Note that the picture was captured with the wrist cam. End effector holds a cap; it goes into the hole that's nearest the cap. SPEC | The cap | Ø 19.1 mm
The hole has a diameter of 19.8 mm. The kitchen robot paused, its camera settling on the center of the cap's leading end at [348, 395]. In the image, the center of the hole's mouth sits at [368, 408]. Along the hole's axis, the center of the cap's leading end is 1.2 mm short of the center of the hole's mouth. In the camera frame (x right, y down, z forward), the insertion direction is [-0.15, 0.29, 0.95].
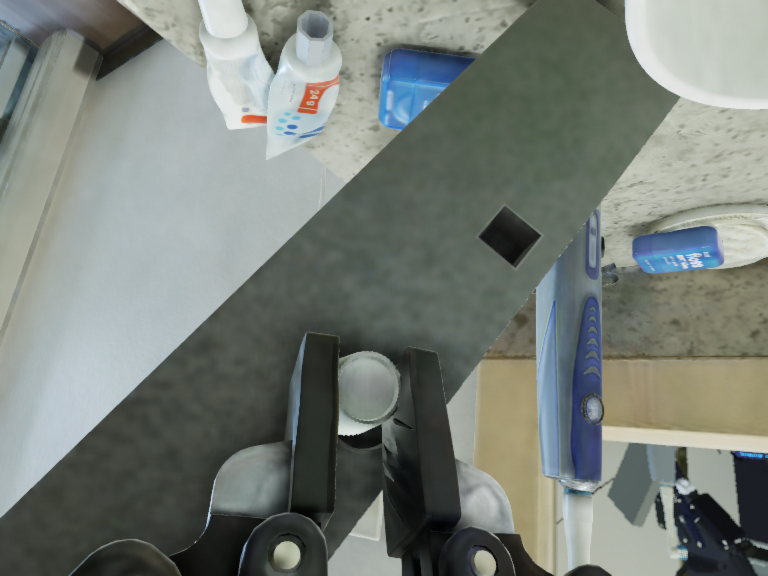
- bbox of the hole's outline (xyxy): [328, 368, 407, 450]
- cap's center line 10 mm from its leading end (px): [357, 392]
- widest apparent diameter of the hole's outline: 82 px
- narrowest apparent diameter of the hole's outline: 78 px
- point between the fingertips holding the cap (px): [362, 367]
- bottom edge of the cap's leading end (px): [347, 436]
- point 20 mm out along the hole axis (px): [380, 403]
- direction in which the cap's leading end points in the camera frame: [-0.28, 0.27, 0.92]
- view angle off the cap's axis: 13°
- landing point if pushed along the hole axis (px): [348, 395]
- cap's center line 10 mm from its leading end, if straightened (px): [352, 392]
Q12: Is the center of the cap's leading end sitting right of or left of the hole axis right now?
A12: left
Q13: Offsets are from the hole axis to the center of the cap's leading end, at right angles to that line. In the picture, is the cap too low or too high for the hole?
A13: It's too high in the picture.
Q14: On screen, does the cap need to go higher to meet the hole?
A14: No
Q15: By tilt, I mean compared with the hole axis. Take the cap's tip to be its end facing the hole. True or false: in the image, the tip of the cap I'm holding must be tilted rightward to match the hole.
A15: True
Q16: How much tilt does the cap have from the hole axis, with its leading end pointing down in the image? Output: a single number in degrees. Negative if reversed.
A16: 0
